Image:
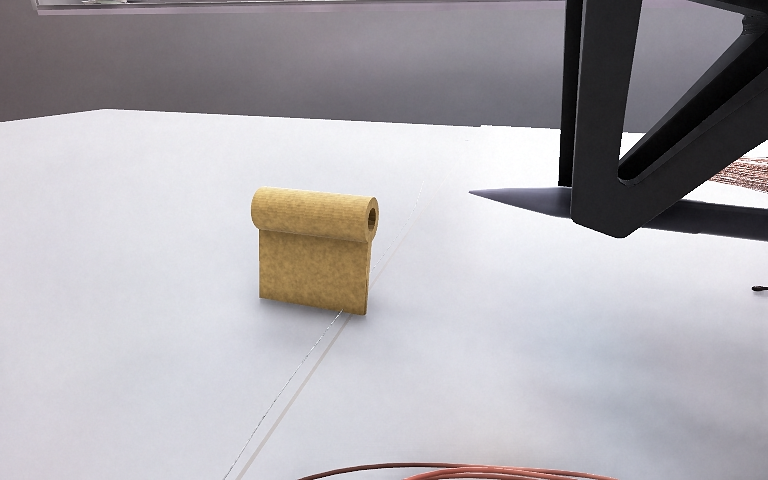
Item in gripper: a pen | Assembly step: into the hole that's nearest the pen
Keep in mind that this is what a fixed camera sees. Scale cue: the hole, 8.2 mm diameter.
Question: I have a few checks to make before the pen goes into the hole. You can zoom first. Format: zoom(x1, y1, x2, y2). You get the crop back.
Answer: zoom(330, 0, 620, 290)
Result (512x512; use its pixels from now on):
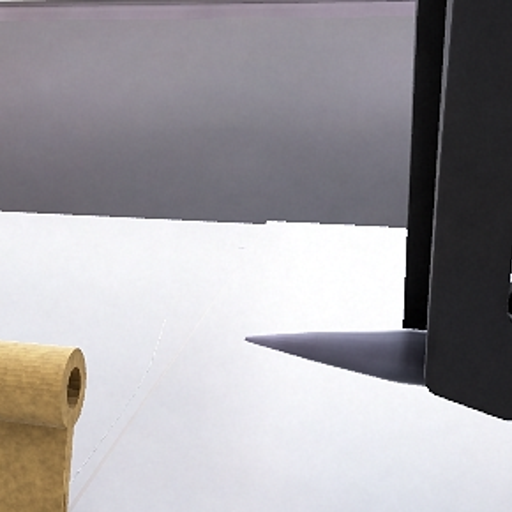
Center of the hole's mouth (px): x=74, y=388
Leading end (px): x=244, y=338
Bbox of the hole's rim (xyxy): [66, 366, 80, 409]
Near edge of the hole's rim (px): x=67, y=388
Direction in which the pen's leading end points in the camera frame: [-0.94, -0.15, 0.30]
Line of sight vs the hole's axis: 72.5°
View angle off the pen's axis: 82.4°
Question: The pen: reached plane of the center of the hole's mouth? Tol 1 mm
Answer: No
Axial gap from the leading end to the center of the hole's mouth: 31 mm
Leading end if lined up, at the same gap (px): x=239, y=406
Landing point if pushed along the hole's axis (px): x=73, y=323
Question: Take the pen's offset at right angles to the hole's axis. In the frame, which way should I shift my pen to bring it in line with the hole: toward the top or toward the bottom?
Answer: bottom
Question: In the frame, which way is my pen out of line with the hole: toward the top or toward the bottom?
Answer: top
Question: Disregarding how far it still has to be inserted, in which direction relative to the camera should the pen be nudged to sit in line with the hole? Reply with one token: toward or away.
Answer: away
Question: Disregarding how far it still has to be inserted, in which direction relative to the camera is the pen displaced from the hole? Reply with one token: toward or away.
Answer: toward
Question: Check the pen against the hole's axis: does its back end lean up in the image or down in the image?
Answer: Down
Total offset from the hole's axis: 13 mm
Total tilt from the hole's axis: 2.9°
